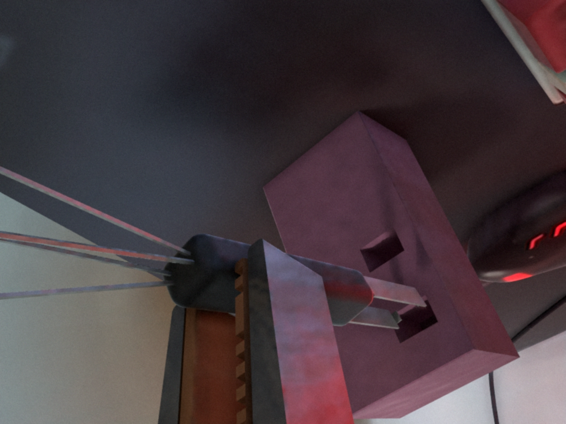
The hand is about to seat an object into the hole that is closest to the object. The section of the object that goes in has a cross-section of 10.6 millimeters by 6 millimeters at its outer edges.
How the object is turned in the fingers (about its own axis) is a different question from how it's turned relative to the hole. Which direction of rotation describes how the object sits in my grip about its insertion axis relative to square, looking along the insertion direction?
Counterclockwise

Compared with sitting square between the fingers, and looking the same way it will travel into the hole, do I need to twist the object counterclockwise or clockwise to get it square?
clockwise

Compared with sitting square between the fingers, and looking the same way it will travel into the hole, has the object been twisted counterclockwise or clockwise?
counterclockwise

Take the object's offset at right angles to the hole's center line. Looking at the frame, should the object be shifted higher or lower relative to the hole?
Lower

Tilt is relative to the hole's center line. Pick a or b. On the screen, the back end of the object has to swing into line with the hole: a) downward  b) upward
b

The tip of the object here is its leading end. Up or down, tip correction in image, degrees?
Down 2°

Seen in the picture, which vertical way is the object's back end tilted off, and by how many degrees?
Down, 2°

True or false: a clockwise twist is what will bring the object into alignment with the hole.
True
